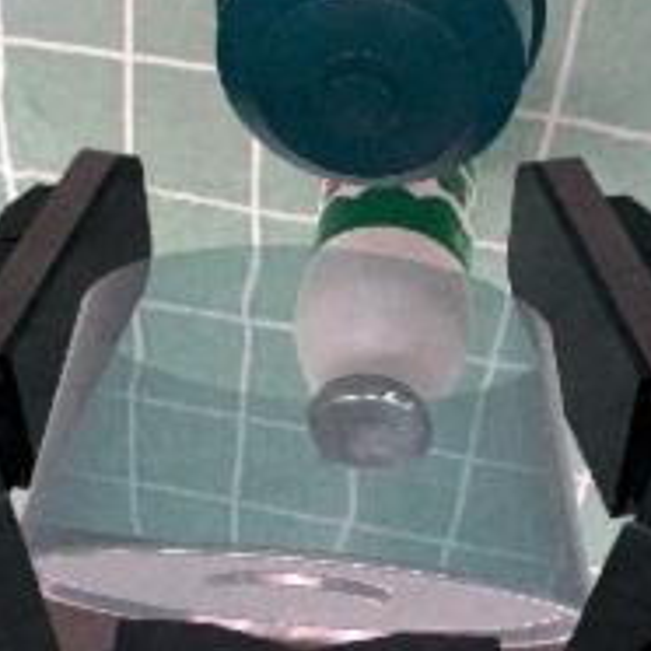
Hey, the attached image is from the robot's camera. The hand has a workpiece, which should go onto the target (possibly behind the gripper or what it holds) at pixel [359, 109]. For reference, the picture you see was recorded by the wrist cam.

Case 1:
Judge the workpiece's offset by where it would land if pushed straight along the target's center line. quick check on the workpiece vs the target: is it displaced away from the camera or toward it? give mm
toward the camera, 1.6 mm
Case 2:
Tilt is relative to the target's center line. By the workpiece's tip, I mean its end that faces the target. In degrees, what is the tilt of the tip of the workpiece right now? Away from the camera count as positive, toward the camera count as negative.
-25°
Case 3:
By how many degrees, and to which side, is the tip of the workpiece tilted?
7° to the left
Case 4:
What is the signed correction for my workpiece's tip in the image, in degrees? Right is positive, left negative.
7°
